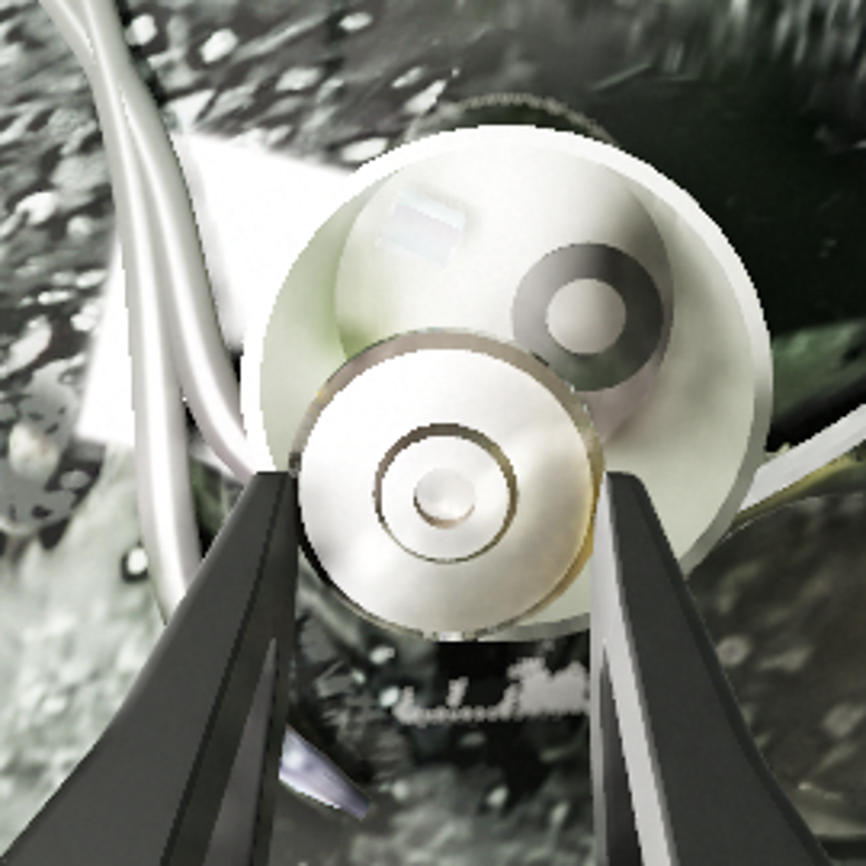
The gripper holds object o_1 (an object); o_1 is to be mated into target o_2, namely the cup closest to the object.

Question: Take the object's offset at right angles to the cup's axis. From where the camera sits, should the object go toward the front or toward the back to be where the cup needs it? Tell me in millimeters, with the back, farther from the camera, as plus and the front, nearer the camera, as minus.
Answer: -4.1 mm

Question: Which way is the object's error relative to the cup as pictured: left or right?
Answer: Left
